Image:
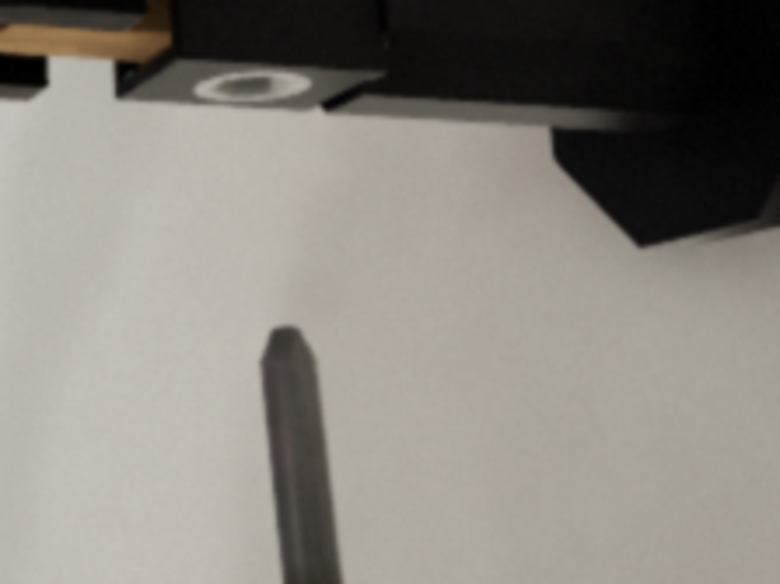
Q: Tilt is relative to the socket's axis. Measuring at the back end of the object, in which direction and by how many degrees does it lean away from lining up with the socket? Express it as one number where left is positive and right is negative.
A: -2°
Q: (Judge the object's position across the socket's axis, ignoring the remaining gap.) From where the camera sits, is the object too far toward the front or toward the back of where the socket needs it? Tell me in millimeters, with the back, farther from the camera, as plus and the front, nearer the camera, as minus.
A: -6.0 mm
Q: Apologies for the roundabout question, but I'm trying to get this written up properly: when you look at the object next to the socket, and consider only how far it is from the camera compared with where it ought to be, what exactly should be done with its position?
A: Move it farther from the camera
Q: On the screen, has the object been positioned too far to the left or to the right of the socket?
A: It has been positioned too far to the right.
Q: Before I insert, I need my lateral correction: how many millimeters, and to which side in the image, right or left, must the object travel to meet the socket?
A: 1.7 mm, left
